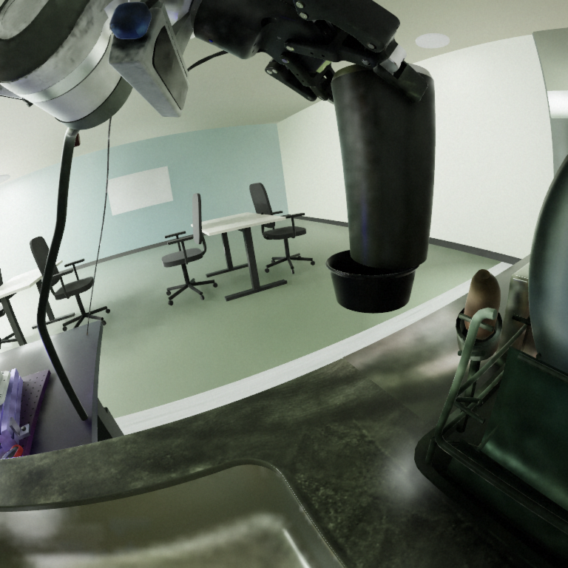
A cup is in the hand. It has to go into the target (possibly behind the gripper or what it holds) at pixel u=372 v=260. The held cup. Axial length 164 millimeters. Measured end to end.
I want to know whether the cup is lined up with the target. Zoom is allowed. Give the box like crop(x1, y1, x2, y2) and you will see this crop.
crop(218, 30, 568, 380)
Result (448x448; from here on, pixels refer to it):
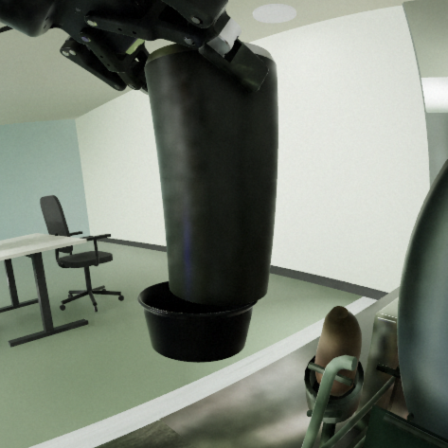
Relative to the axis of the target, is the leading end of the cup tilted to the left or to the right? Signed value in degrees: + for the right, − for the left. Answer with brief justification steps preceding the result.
Leading end at (218, 287)
50 mm back along its center line: (218, 216)
If it were straight, that would be at (215, 216)
The difference has a component of 2.7 px to the right
At about 1.46 px/mm, that's 2.7 / 1.46 = 1.8 mm
Its top leans asin(1.8 / 50) = 2° that way, so its leading end points to the left
=> -2
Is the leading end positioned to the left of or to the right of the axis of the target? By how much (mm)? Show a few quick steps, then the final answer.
Leading end at (218, 287), target at (198, 294)
Gap along the axis ≈ 3.3 mm
Pushed straight in, it lands at (218, 291)
Its miss has a component of 20.4 px to the right
Scale that way ≈ 1.39 px/mm
Offset = 20.4 / 1.39 = 14.7 mm
=> 14.7 mm right
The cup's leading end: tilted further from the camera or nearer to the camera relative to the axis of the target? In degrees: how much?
3 degrees further
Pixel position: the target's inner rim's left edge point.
(141, 295)
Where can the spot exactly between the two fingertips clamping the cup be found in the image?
(233, 106)
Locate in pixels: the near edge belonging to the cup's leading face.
(220, 306)
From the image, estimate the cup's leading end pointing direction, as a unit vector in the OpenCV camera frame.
[0.11, 0.91, 0.41]
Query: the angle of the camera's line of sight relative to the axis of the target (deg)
73
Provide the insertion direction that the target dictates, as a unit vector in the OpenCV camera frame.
[0.13, 0.93, 0.35]
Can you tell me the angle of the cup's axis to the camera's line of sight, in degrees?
71
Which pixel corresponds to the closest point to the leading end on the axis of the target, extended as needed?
(197, 289)
